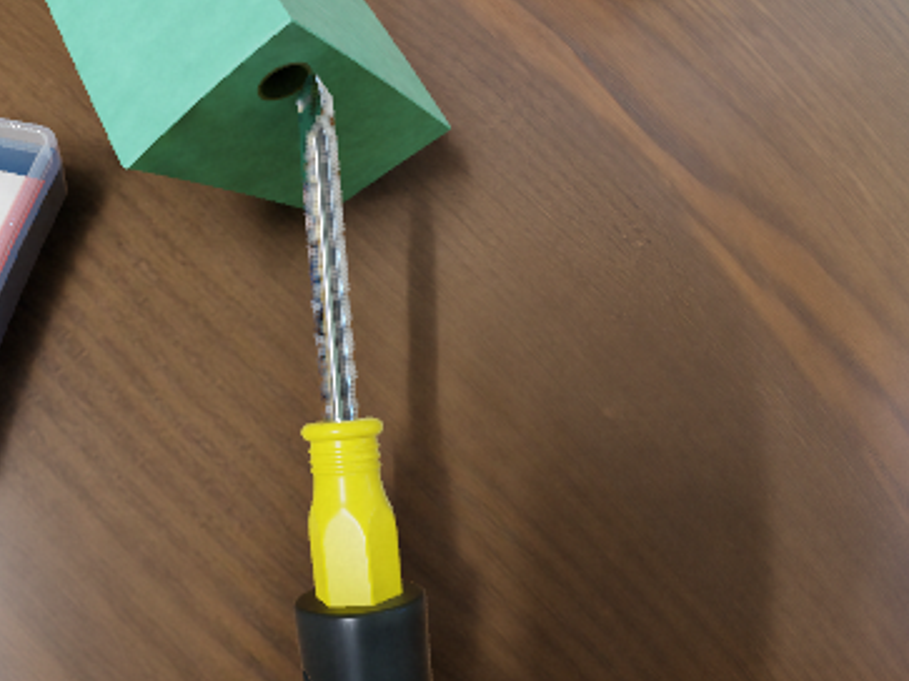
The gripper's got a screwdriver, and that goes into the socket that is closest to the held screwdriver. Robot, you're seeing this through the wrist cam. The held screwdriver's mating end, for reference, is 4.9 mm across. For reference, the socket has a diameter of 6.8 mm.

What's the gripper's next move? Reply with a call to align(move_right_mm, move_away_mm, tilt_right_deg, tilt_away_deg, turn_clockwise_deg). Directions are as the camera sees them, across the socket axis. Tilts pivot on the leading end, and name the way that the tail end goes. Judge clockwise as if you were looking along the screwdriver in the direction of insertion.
align(-3.7, -1.1, 23, -6, 0)
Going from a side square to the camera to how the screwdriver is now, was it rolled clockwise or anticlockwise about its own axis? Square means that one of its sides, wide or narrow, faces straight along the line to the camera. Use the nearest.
Anticlockwise
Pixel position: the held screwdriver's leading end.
(313, 74)
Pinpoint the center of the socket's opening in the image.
(284, 81)
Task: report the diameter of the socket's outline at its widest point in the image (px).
51
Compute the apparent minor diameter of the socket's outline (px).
26
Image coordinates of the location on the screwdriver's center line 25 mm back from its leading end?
(327, 248)
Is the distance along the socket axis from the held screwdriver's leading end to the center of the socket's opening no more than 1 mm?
Yes
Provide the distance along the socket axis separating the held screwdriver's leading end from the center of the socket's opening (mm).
0.6
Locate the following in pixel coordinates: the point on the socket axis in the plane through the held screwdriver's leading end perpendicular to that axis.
(286, 84)
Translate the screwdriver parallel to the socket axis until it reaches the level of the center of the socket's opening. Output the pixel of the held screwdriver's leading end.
(311, 71)
